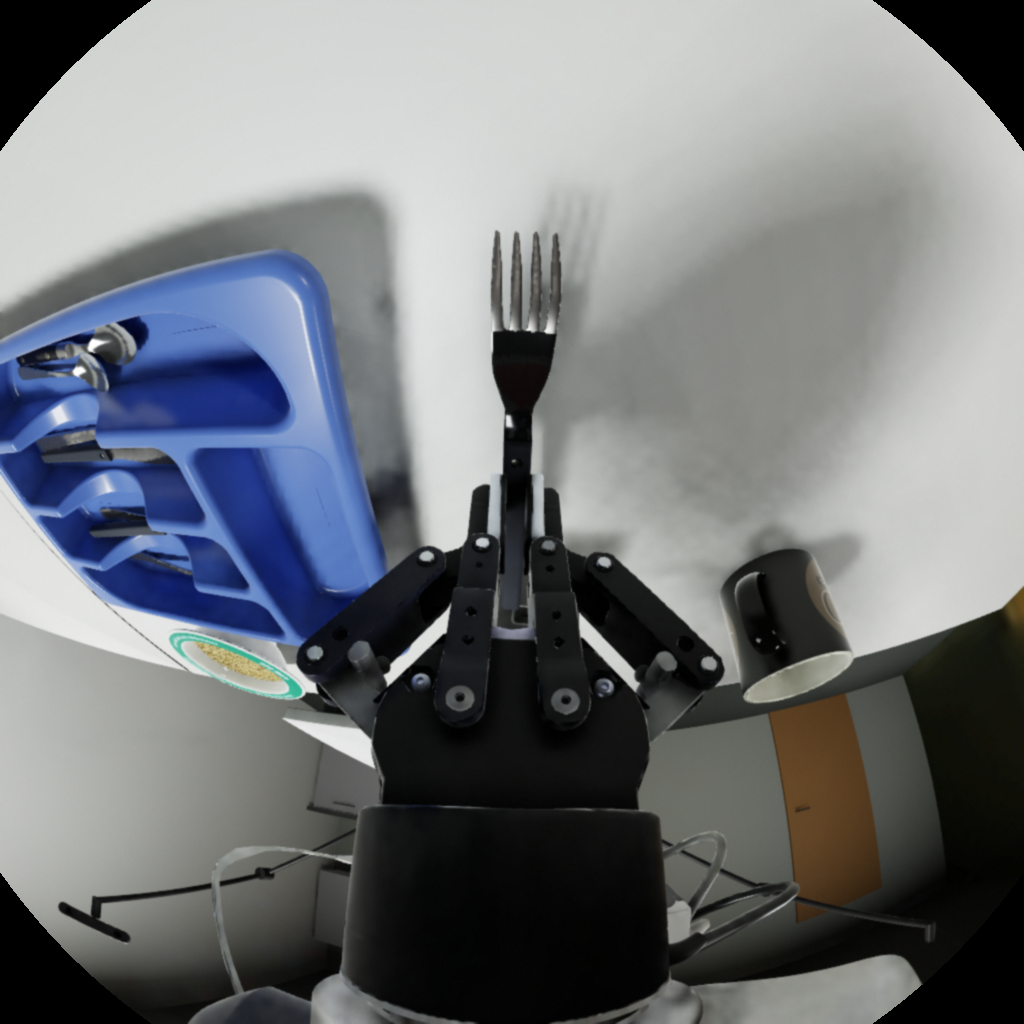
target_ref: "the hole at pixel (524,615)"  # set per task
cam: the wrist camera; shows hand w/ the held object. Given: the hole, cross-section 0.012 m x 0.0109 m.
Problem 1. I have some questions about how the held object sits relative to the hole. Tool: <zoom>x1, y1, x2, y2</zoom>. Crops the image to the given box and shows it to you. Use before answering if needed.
<zoom>470, 540, 570, 640</zoom>
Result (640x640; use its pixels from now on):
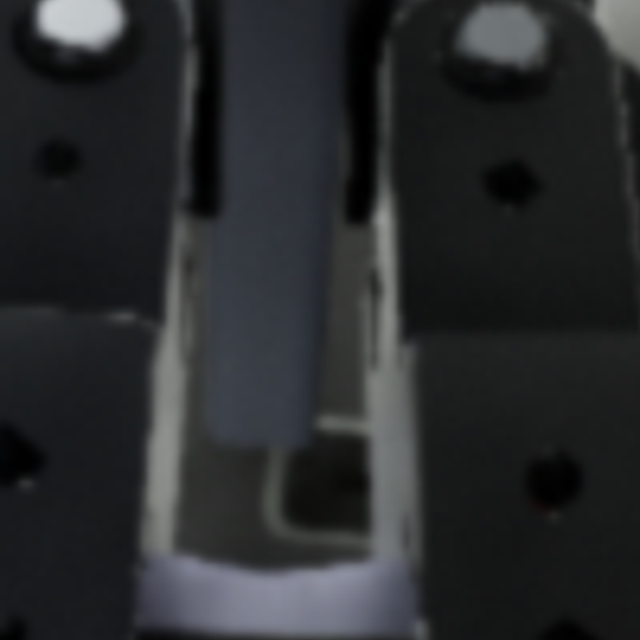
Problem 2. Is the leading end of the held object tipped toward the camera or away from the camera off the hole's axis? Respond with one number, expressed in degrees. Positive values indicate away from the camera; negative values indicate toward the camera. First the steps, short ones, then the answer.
If it were straight, the held object would be seen about 31° from end-on
It's seen about 35° from end-on
Its rear end leans 35 - 31 = 4° away from the camera, so its leading end points toward the camera
Final answer: -4
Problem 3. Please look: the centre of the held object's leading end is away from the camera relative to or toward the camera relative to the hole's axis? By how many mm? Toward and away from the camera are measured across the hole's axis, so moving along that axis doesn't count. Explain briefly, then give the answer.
Leading end at x=263, y=411, hole at x=346, y=481
Gap along the axis ≈ 9.4 mm
Pushed straight in, it lands at x=260, y=463
Its miss has a component of 12.1 px away from the camera
Scale that way ≈ 9.38 px/mm
Offset = 12.1 / 9.38 = 1.3 mm
Final answer: away, 1.3 mm
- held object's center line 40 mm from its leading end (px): x=275, y=118
